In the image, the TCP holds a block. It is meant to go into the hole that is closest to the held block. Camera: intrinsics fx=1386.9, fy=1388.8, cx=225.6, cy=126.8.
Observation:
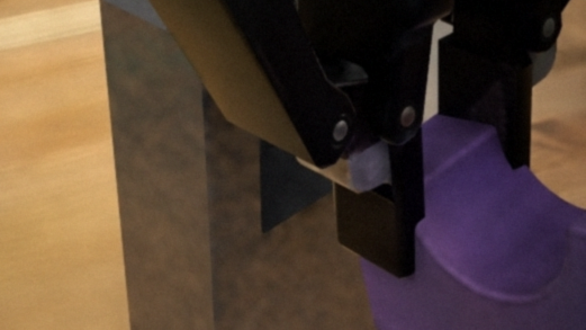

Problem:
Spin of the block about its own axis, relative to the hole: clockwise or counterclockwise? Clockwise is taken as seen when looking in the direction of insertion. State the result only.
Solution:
counterclockwise
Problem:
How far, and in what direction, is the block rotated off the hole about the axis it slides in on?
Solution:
2 degrees counterclockwise
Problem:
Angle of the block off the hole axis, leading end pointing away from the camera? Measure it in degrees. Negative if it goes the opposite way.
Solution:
9
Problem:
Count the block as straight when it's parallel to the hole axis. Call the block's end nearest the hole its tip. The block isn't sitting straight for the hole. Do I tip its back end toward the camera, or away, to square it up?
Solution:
Away
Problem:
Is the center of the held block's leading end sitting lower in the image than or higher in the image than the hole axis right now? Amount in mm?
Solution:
lower, 7.5 mm
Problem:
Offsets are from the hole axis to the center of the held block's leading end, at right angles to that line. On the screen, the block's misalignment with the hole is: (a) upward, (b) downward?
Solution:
(b) downward
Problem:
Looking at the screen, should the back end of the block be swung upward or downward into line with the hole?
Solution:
downward
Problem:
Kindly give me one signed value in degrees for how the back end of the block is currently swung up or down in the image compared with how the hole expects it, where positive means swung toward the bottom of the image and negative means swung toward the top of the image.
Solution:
-12°
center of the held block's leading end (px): (408, 217)
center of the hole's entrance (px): (316, 133)
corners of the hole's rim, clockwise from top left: (257, 93), (371, 31), (368, 168), (261, 235)
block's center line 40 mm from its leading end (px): (557, 251)
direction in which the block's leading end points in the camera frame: [-0.68, -0.13, 0.72]
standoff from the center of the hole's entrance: 33.7 mm
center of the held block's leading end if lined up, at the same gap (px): (424, 188)
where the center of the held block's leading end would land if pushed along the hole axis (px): (301, 160)
